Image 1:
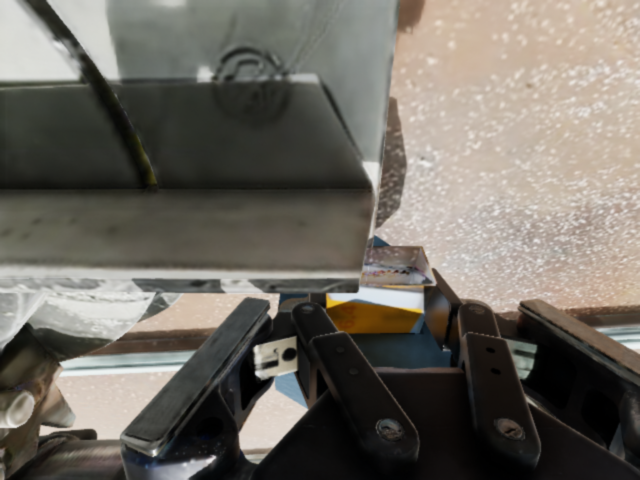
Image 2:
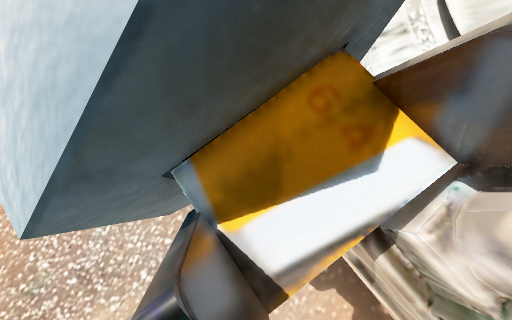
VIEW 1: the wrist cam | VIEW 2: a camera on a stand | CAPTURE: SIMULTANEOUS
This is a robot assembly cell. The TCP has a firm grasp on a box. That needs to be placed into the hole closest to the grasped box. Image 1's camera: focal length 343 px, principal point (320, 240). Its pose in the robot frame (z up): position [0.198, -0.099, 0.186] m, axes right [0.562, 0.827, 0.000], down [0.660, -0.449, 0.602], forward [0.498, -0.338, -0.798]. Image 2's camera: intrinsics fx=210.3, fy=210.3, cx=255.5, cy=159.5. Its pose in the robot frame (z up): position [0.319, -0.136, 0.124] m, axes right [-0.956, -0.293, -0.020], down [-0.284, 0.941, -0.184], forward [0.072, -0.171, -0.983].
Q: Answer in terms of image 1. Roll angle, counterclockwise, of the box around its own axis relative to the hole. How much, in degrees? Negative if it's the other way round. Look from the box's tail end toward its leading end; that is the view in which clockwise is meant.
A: 2
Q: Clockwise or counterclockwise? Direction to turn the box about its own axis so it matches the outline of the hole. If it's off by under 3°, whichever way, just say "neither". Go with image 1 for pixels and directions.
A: neither
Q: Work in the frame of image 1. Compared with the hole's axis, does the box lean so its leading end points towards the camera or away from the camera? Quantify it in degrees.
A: Away, 3°
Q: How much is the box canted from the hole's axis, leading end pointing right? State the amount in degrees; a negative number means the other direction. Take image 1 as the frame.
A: -1
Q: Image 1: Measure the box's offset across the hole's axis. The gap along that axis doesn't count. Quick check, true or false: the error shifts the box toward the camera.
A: True
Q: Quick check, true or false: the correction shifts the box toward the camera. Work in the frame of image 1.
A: False
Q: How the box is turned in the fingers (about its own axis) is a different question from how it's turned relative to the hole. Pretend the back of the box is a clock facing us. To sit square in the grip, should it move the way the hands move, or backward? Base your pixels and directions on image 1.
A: It should move the way the hands move, 2°.
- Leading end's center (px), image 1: (366, 312)
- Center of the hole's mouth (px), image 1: (365, 309)
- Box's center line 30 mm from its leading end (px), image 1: (374, 271)
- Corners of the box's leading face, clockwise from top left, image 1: (318, 293), (407, 292), (419, 332), (320, 333)
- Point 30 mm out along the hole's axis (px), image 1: (372, 266)
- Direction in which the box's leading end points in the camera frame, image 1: [-0.04, 0.76, 0.65]
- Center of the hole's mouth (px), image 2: (260, 127)
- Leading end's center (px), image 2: (262, 127)
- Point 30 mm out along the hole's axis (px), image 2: (325, 209)
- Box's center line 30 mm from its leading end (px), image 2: (332, 213)
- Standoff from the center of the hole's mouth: 1.0 mm
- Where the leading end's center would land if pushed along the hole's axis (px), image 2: (259, 124)
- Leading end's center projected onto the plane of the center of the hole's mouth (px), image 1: (366, 313)
